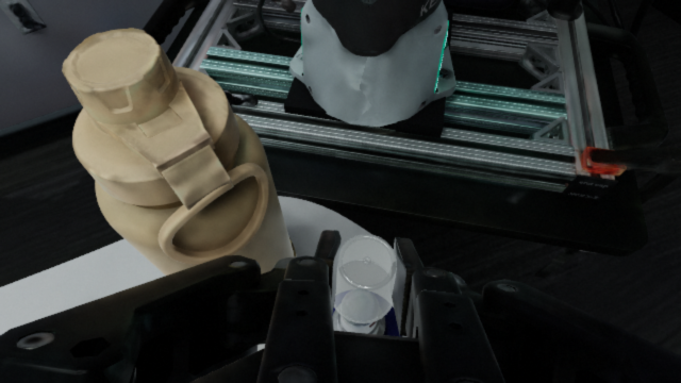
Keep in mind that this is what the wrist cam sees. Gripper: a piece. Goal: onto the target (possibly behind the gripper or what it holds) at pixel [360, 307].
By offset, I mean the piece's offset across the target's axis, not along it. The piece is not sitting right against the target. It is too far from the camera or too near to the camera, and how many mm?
Too far from the camera, by 2 mm.
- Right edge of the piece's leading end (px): x=395, y=294
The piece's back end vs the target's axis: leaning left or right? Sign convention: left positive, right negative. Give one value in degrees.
-0.9
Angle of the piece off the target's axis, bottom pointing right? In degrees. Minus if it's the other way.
-0.9
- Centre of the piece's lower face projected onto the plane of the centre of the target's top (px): x=360, y=302
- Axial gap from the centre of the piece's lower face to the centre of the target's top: 18 mm
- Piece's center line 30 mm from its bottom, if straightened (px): x=365, y=263
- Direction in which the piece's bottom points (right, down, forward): [-0.01, 0.52, 0.85]
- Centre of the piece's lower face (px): x=362, y=290
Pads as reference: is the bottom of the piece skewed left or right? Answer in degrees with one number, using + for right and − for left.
-0.2
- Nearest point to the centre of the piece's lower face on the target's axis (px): x=361, y=294
